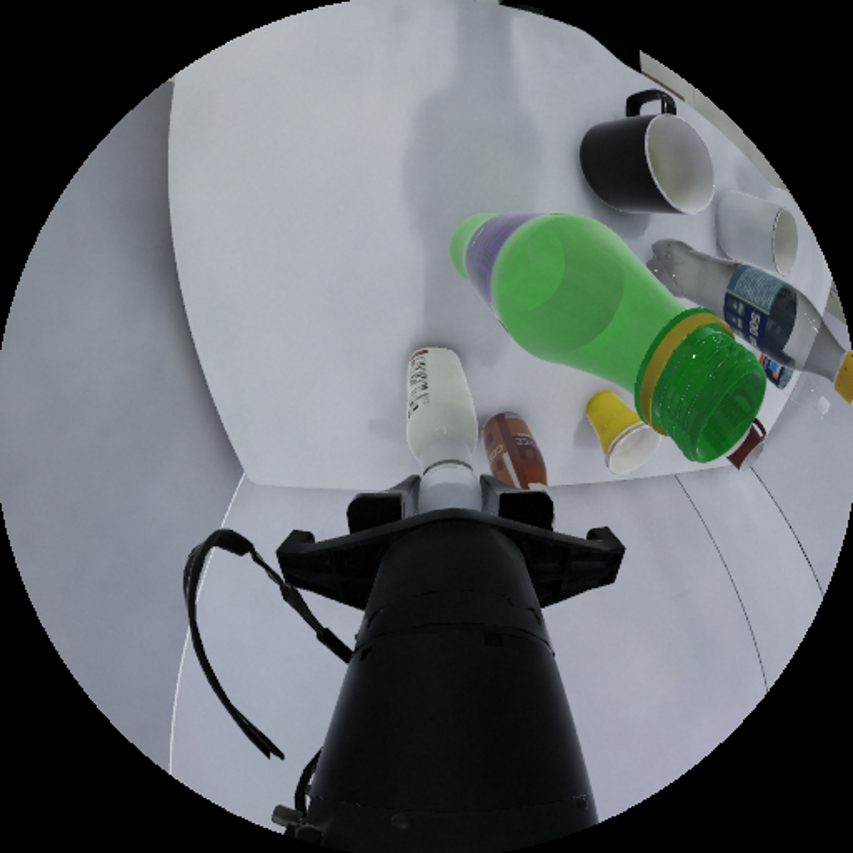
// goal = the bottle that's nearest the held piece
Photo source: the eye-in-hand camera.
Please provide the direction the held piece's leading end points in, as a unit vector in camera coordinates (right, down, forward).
[0.06, -0.41, 0.91]
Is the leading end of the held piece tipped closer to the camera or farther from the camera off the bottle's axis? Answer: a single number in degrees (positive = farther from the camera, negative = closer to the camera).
15.8
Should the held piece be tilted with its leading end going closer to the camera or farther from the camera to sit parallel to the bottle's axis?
closer
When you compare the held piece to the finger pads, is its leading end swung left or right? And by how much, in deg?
0.4 degrees right
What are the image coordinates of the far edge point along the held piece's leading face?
[452, 513]
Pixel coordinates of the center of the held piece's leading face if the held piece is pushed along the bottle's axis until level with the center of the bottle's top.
[448, 481]
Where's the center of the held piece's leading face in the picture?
[450, 489]
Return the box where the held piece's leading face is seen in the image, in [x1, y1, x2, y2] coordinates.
[419, 463, 480, 513]
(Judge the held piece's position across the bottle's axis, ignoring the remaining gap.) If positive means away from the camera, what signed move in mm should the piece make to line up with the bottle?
-3.7 mm
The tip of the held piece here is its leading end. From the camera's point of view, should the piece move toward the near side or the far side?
Toward the near side.
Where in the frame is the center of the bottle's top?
[448, 477]
